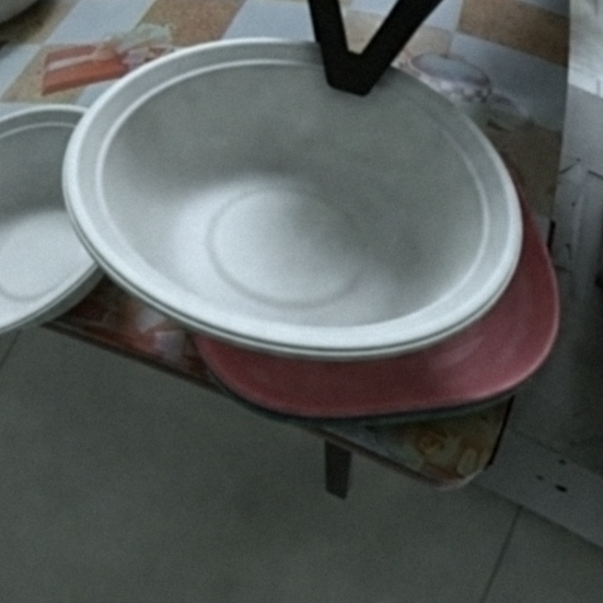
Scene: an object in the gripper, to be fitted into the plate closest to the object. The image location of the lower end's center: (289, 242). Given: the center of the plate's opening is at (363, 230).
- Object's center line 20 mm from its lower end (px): (294, 203)
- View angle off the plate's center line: 36.4°
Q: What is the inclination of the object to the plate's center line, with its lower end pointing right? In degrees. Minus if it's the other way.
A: -10.7
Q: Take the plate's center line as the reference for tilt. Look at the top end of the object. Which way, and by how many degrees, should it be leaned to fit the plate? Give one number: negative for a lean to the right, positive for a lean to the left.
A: +10.7°
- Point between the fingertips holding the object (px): (343, 92)
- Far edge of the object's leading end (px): (284, 167)
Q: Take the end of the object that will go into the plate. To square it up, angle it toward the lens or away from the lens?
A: Away from the lens
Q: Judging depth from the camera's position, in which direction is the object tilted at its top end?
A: Away from the camera's position
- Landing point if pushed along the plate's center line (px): (293, 266)
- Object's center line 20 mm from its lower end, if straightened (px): (282, 207)
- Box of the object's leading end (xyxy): [176, 167, 397, 338]
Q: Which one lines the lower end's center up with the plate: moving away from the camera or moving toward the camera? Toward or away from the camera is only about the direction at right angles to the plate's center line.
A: Away
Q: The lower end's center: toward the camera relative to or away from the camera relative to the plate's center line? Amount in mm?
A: Toward, 16.1 mm
